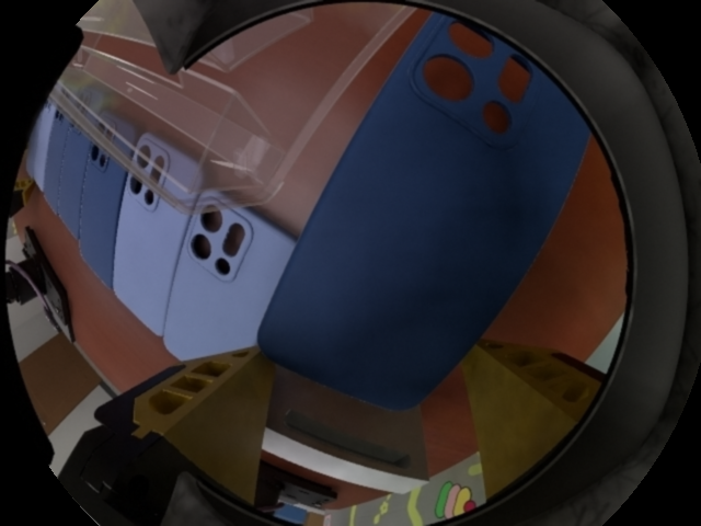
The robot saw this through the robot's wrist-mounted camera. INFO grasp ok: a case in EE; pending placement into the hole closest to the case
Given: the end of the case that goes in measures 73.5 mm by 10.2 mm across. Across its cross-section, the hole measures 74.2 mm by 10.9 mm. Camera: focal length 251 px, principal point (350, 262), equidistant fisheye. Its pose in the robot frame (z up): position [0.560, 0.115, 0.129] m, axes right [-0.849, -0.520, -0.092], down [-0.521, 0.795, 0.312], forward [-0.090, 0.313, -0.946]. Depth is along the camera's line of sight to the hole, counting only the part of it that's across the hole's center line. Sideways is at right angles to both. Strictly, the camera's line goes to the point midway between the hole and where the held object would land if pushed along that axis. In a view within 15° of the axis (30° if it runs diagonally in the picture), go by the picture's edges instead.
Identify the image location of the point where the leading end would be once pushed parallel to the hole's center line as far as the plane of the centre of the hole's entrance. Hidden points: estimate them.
(304, 414)

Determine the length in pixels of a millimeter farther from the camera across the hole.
1.5

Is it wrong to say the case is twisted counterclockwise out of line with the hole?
No

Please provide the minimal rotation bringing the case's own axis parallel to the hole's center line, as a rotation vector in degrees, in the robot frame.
[-2, 0, -3]

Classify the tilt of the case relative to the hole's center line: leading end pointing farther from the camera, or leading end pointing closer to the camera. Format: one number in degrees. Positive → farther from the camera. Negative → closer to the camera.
0

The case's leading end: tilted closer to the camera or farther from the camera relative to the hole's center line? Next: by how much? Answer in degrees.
0 degrees

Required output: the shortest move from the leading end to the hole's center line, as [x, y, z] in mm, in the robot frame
[-28.3, 0.0, 6.1]

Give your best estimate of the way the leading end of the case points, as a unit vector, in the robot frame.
[-0.05, 1.00, 0.03]

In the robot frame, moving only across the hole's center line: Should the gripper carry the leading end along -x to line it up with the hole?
yes

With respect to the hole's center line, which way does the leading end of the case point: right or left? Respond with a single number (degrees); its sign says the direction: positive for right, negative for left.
4

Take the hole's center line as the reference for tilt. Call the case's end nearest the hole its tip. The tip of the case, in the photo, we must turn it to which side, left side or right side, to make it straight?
left

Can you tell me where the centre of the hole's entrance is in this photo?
(353, 445)

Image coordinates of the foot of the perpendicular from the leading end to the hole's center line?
(389, 418)

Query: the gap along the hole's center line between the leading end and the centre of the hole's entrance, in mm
29

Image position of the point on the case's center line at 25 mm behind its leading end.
(364, 342)

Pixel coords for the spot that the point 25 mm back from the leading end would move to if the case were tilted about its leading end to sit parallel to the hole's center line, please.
(367, 345)

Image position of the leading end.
(334, 383)

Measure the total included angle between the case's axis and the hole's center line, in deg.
4
